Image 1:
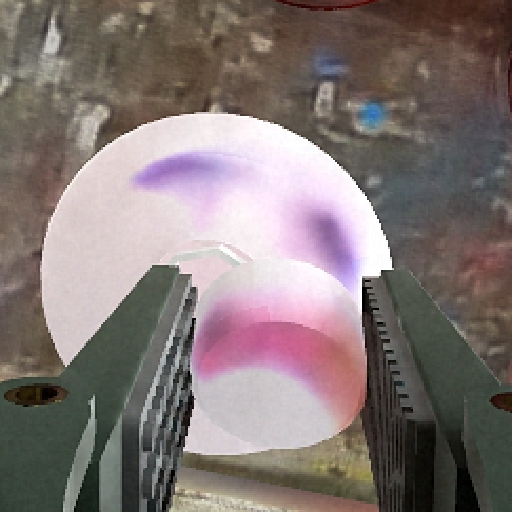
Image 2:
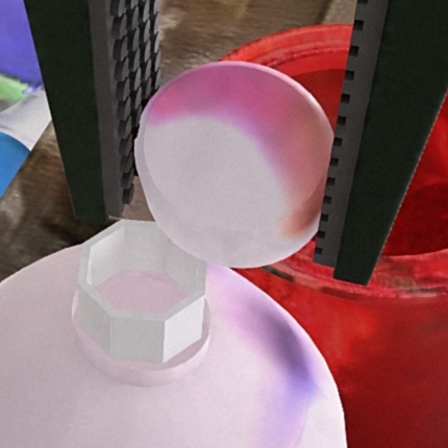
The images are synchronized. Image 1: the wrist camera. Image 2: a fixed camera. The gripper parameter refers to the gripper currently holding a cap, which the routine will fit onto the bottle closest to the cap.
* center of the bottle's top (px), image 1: (205, 307)
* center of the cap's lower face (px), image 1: (278, 328)
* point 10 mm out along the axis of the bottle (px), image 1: (201, 313)
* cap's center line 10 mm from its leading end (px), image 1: (278, 364)
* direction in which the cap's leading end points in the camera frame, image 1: [0.03, -0.44, 0.90]
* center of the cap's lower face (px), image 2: (235, 179)
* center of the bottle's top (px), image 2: (142, 268)
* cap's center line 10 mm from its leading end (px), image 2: (233, 159)
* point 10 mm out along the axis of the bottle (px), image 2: (143, 229)
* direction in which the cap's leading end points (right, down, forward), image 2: [0.25, 0.32, 0.91]
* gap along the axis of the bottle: 26.7 mm
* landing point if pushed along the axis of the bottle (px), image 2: (223, 289)
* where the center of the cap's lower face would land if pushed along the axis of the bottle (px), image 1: (278, 310)
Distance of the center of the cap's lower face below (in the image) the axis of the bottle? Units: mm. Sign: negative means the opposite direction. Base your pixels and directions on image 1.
+0.6
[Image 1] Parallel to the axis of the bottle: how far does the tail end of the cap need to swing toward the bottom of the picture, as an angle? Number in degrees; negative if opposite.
-26.5
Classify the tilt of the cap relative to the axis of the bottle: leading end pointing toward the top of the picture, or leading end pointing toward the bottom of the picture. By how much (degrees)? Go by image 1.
up, 26.5 degrees
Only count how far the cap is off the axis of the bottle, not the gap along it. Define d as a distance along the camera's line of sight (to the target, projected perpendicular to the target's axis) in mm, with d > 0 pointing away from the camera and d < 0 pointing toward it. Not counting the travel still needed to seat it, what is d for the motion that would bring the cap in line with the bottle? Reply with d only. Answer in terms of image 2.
2.8
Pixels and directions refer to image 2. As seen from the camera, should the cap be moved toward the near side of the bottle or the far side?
far
